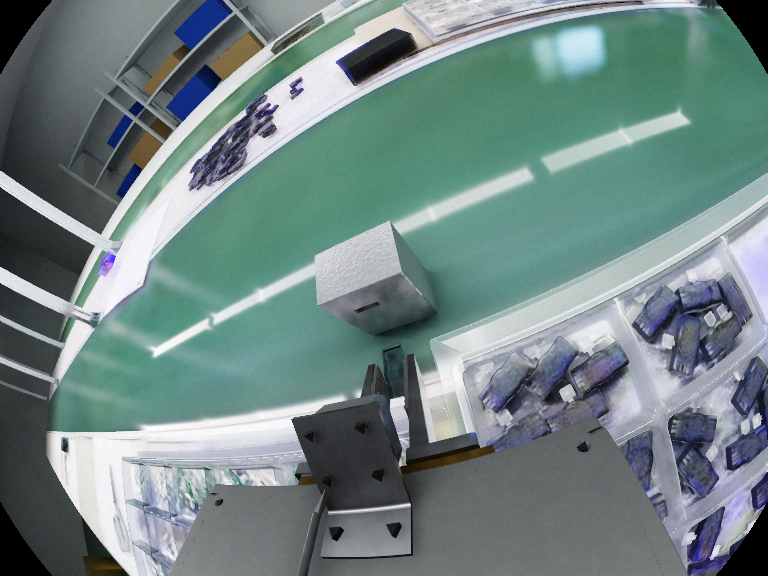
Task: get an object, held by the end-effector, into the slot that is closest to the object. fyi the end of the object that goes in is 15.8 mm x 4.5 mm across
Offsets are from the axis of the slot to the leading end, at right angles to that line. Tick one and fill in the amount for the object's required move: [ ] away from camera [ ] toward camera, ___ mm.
Toward camera, 17.8 mm
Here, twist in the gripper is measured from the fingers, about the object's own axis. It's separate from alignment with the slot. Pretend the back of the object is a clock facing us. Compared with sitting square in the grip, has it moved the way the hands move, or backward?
It has moved backward, 11°.
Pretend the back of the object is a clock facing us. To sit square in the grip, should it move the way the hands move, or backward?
It should move the way the hands move, 11°.
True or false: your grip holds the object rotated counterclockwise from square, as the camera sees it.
True
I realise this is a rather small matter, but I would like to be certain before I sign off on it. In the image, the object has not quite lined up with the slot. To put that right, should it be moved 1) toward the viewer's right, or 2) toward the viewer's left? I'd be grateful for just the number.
2
